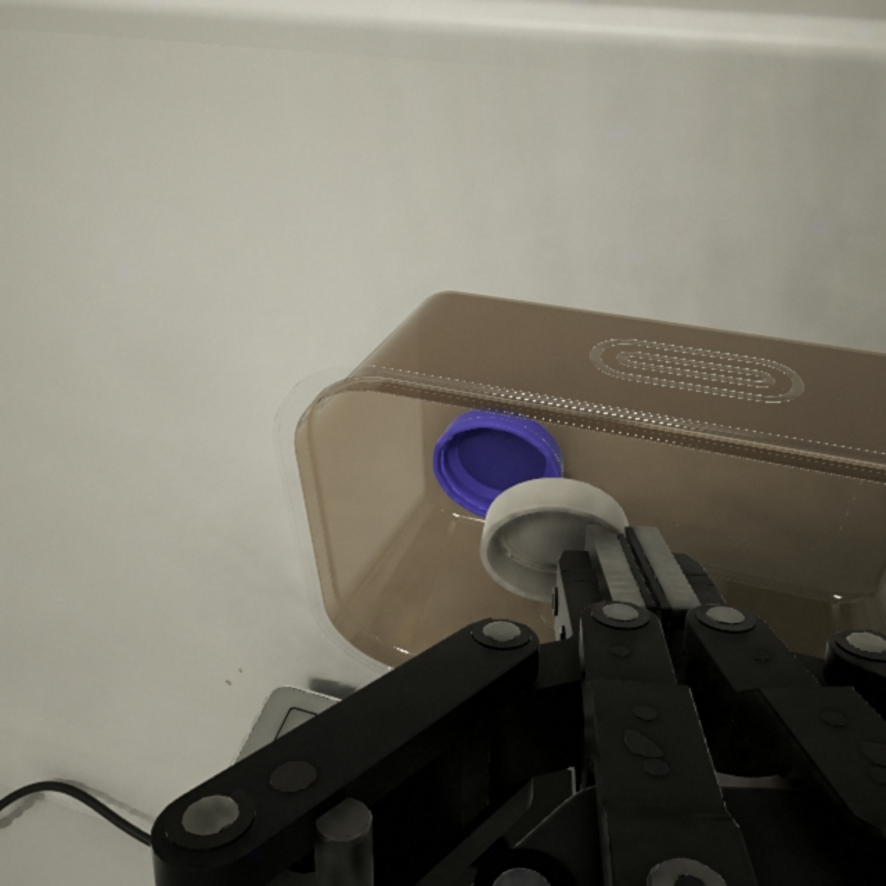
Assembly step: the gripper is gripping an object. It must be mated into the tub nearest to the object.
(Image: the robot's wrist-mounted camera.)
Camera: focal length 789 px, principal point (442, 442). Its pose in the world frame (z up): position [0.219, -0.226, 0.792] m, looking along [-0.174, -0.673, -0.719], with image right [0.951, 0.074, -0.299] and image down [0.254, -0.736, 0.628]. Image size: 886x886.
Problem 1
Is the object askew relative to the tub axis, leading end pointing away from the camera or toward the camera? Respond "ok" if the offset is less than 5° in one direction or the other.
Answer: ok
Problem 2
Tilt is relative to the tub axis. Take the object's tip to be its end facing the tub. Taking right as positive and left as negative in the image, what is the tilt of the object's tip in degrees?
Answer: -10°
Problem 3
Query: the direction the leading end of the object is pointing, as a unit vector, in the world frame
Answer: [-0.17, 0.01, -0.99]
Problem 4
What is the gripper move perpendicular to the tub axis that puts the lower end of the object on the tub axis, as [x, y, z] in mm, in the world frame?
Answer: [20.6, -24.7, 0.0]
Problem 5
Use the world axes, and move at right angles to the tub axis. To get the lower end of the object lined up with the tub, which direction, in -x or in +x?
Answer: +x
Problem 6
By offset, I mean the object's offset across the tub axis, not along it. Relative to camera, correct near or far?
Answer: Far
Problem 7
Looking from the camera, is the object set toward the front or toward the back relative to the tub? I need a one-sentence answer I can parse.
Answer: It is set toward the front.
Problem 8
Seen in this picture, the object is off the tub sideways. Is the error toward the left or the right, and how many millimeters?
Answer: Toward the left, 19.1 mm
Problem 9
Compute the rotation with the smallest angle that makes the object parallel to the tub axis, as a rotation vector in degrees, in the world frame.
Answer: [0, -10, 0]
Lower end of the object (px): (555, 527)
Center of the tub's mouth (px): (626, 611)
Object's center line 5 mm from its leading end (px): (555, 544)
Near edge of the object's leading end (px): (564, 476)
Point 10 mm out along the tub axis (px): (620, 646)
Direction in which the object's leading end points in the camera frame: [0.14, -0.67, 0.73]
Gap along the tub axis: 3.3 mm
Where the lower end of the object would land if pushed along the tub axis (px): (558, 516)
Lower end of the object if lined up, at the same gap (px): (624, 622)
